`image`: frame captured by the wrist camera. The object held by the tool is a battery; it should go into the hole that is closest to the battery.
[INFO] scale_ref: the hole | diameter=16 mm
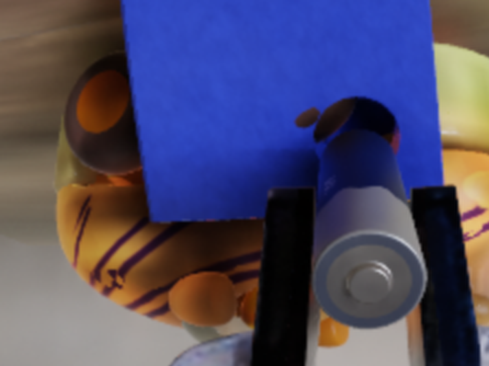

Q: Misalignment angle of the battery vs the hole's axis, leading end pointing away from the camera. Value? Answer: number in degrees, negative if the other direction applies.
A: 1
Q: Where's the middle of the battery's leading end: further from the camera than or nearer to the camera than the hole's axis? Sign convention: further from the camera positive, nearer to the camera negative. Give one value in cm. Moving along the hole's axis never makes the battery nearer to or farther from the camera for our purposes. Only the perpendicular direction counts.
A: 0.47
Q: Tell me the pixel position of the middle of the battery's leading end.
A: (358, 165)
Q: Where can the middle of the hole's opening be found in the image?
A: (356, 138)
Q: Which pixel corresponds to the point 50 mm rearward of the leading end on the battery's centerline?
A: (368, 285)
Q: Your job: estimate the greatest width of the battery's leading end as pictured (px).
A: 77 px
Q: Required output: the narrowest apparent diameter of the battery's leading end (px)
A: 71 px
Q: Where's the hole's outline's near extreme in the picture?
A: (353, 96)
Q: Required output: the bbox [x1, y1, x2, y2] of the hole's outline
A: [313, 96, 400, 178]
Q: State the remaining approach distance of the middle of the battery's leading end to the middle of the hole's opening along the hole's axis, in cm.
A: 0.20 cm
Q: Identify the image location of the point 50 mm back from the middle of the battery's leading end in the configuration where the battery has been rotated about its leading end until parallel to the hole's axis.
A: (366, 291)
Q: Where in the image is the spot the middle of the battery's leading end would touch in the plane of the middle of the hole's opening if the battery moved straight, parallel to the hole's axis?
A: (357, 161)
